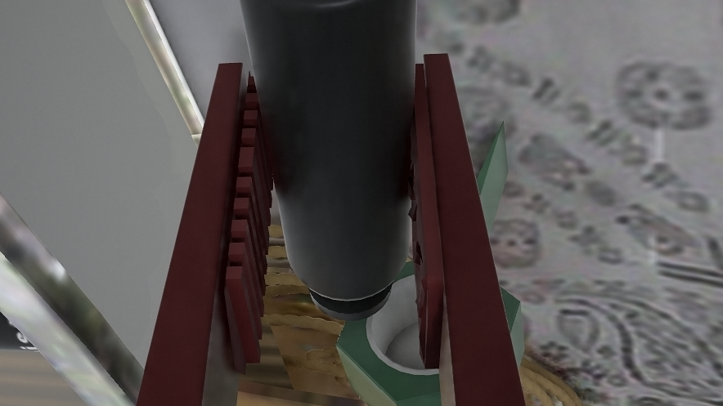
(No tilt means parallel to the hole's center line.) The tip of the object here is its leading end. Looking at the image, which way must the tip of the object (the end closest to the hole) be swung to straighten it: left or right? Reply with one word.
right

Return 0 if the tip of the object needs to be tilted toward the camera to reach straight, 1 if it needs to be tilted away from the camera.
0

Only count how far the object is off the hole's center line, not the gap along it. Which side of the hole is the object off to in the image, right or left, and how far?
Left, 13.4 mm

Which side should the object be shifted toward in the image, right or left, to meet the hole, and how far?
Right, 13.4 mm

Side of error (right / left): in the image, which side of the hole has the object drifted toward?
Left
